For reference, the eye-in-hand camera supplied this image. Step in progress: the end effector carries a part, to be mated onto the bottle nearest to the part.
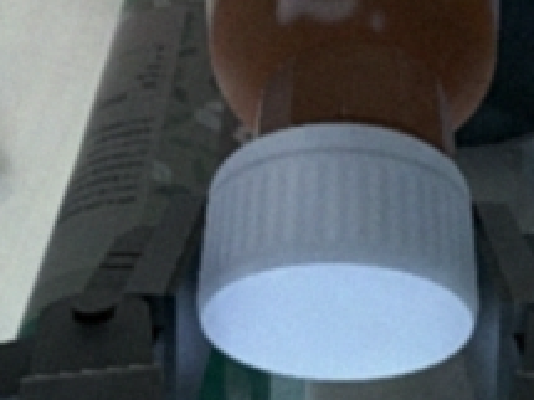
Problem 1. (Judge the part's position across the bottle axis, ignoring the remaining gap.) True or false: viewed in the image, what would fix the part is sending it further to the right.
True

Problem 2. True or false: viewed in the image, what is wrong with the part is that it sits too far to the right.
False

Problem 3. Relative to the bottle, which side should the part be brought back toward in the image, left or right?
Right

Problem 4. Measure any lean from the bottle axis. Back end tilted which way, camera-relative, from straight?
Away from the camera.

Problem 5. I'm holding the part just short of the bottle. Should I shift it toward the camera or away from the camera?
I should shift it away from the camera.
